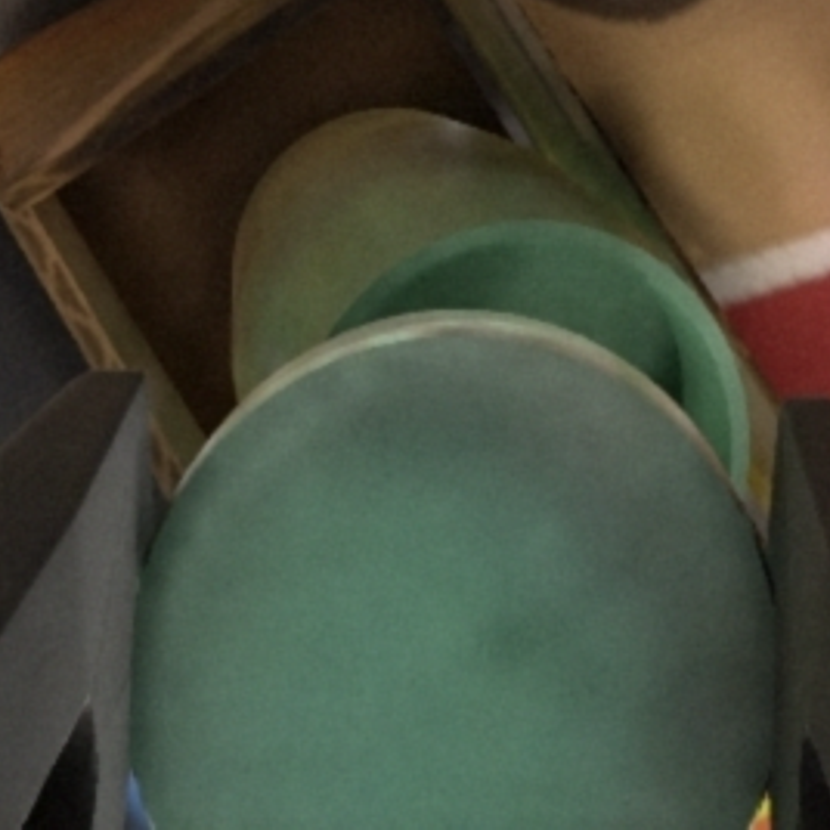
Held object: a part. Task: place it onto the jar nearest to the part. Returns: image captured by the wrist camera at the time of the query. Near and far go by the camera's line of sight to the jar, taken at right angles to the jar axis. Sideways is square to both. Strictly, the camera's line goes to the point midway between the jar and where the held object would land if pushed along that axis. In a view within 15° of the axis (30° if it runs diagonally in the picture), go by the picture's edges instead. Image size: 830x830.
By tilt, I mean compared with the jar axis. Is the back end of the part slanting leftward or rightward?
It slants leftward.
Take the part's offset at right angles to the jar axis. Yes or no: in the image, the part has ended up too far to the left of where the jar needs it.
Yes
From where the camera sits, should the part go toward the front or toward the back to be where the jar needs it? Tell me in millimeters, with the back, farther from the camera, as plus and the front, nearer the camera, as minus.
-2.4 mm
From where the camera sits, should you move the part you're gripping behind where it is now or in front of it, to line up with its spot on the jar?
In front
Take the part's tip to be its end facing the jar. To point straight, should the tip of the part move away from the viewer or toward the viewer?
toward
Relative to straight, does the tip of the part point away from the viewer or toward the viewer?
away
